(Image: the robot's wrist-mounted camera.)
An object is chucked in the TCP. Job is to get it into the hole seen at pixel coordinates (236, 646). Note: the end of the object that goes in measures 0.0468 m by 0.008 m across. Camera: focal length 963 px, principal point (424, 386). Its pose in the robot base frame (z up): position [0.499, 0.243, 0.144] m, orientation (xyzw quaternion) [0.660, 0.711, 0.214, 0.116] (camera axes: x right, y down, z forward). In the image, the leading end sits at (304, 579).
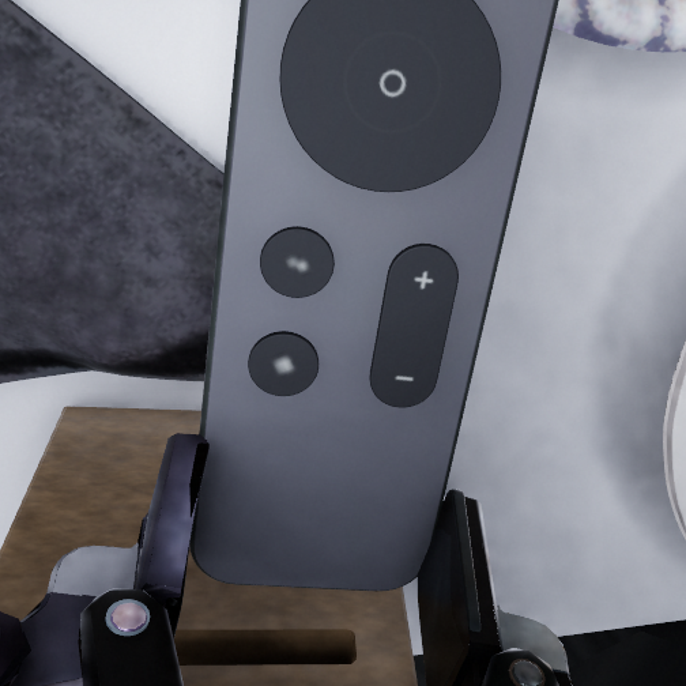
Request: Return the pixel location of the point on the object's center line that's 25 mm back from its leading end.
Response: (321, 474)

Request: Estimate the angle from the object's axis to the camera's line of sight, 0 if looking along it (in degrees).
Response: 51.7

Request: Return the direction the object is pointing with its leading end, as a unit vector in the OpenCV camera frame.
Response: [-0.18, 0.88, 0.44]

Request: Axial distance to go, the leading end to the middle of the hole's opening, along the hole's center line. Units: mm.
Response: 17 mm

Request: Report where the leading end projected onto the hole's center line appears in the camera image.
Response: (237, 580)

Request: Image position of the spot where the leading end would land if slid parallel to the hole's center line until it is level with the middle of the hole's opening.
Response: (300, 645)

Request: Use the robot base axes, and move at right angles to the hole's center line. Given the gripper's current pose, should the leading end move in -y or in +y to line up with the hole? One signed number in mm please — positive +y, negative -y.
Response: -13

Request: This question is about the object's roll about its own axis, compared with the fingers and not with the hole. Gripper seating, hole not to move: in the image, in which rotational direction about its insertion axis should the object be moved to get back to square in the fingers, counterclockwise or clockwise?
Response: Clockwise

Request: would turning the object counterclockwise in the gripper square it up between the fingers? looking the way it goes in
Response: no

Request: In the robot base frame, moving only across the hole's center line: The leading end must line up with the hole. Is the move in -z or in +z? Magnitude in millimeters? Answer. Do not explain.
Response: 0 mm

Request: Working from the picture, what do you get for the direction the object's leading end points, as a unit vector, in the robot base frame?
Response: [1.00, -0.08, 0.00]

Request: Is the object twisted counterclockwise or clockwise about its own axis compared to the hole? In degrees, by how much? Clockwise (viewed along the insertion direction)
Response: 1.4° counterclockwise

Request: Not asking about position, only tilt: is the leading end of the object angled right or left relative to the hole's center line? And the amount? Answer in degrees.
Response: 4.8° left

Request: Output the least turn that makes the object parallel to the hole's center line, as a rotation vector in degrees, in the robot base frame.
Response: [0, 0, 5]
